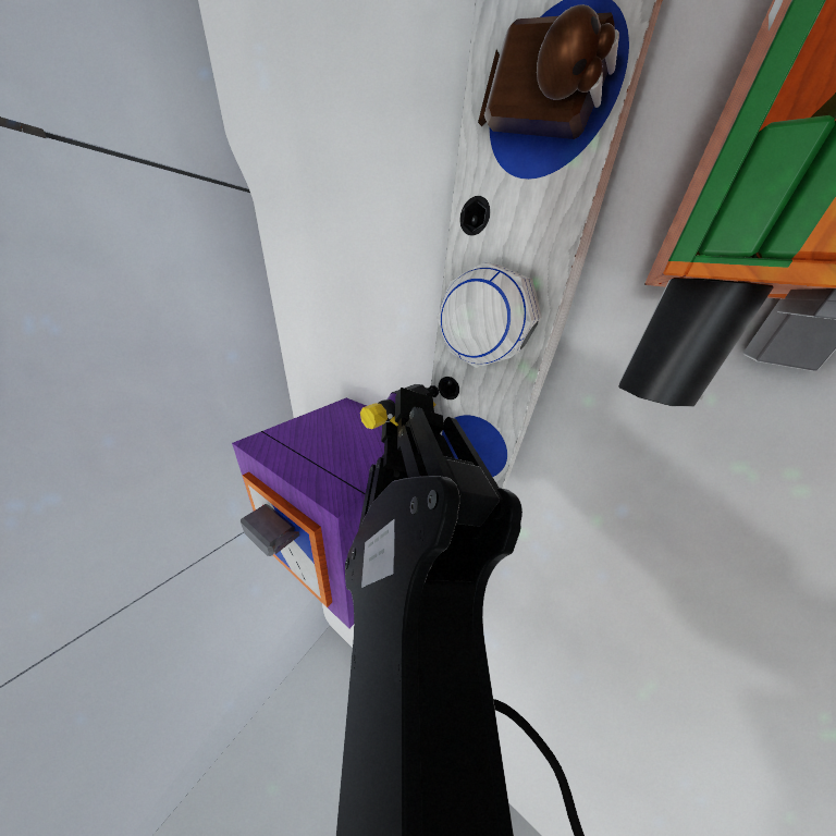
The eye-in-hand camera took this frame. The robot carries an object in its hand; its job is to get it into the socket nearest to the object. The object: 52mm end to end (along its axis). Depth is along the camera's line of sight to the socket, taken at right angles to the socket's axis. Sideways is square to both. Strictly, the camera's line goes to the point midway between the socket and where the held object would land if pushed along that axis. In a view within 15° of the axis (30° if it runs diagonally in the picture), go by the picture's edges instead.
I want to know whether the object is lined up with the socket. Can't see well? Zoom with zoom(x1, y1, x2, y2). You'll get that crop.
zoom(390, 310, 500, 420)
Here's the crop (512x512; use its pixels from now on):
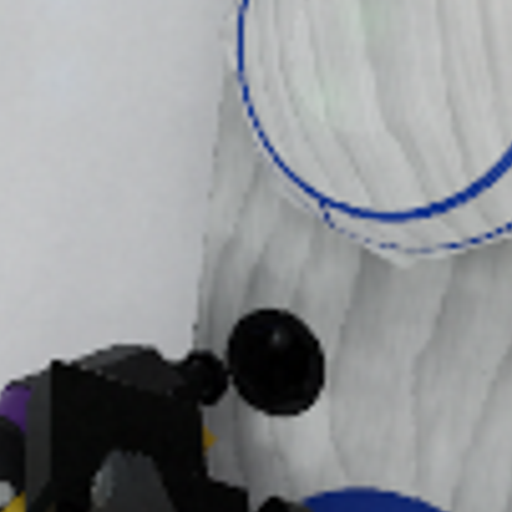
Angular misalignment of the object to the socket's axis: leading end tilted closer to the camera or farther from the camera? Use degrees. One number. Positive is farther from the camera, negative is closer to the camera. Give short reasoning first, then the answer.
If it were straight, the object would be seen about 35° from end-on
It's seen about 41° from end-on
Its tail end leans 41 - 35 = 6° farther from the camera, so its leading end points closer to the camera
Final answer: -6
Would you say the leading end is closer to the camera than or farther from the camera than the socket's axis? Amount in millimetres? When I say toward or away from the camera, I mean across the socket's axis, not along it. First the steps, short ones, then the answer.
Leading end at [213, 373], socket at [274, 363]
Gap along the axis ≈ 1.3 mm
Pushed straight in, it lands at [219, 370]
Its miss has a component of 51.6 px farther from the camera
Scale that way ≈ 6.68 px/mm
Offset = 51.6 / 6.68 = 7.7 mm
Final answer: 7.7 mm farther
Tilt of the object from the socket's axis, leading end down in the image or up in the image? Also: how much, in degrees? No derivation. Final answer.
4° down
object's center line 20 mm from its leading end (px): [109, 416]
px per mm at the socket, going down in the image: 8.1
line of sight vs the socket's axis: 33°
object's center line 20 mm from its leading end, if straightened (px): [125, 422]
